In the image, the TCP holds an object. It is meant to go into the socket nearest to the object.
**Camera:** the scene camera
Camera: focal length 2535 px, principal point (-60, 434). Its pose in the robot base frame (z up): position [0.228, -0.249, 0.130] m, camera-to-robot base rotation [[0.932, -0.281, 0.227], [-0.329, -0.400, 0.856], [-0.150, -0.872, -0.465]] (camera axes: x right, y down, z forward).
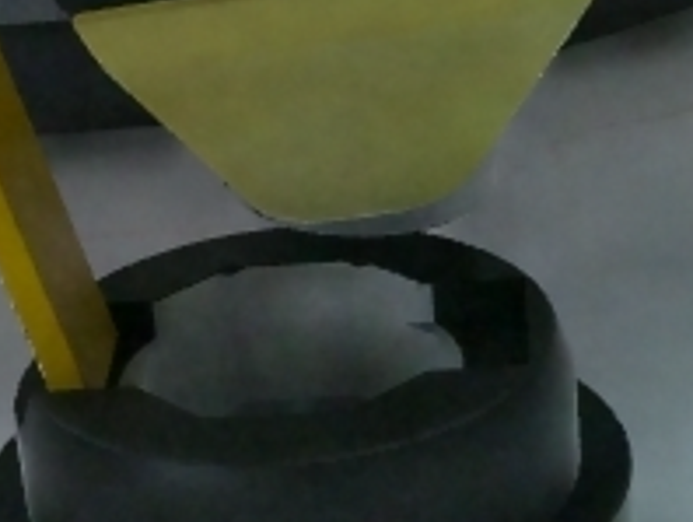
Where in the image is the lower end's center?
(359, 181)

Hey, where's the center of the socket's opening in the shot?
(309, 331)

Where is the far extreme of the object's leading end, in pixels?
(353, 130)

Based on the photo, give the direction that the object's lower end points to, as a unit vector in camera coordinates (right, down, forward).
[0.06, 0.87, 0.48]

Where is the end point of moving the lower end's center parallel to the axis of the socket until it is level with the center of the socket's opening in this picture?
(364, 241)

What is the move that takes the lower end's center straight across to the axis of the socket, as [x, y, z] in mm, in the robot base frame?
[-11.2, -12.2, 0.0]

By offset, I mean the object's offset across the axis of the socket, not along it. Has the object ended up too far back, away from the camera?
Yes

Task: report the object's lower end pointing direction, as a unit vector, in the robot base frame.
[-0.08, 0.05, -1.00]

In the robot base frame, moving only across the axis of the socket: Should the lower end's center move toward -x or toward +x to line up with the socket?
-x

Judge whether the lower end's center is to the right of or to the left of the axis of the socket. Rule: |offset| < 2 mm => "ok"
right

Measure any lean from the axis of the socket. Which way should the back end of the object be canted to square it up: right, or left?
It should be canted left.

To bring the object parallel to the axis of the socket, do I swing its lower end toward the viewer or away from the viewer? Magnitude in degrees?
0°

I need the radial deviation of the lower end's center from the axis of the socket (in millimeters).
16.6 mm
